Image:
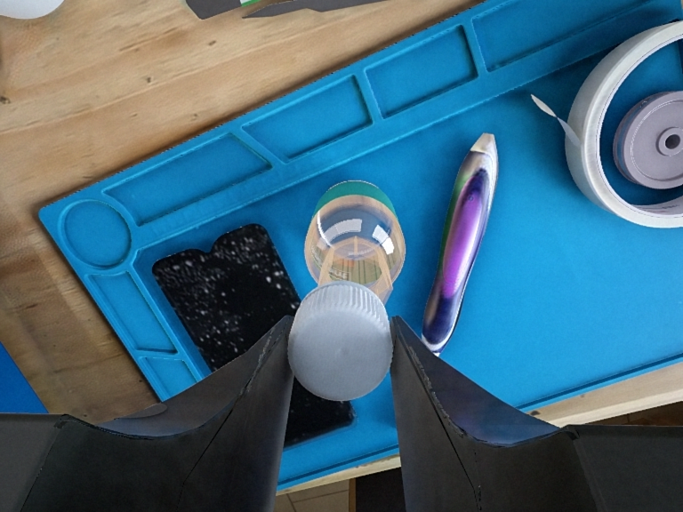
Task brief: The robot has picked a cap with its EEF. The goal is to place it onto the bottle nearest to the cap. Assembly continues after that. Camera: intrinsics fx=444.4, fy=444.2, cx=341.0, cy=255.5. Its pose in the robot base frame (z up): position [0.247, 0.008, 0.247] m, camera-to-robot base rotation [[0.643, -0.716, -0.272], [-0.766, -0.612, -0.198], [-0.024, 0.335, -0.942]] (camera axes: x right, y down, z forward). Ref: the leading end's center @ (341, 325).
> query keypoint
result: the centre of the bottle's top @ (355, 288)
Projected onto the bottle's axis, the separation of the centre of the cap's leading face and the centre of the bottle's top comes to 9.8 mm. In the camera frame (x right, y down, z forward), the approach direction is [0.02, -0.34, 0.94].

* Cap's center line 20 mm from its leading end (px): (339, 350)
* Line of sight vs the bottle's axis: 24 deg
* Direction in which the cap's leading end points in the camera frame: [0.03, -0.23, 0.97]
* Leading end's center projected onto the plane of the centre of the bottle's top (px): (342, 311)

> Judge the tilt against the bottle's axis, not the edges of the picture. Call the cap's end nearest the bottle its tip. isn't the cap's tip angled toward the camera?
no

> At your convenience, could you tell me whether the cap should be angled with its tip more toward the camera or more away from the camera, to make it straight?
Toward

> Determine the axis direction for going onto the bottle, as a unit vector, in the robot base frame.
[0.00, 0.00, -1.00]

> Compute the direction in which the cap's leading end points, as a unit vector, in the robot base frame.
[-0.08, -0.07, -0.99]

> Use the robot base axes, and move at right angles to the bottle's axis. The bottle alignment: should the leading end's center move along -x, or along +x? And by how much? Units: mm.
+x, 10.0 mm

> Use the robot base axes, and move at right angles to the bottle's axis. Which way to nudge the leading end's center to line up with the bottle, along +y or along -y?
+y

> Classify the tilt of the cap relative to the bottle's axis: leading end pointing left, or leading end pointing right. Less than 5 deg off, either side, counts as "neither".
neither

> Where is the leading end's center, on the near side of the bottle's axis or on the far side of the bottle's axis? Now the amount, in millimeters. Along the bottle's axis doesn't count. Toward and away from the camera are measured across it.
Far side, 9.3 mm

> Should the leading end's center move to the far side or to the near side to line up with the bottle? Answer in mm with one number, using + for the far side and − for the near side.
-9.3
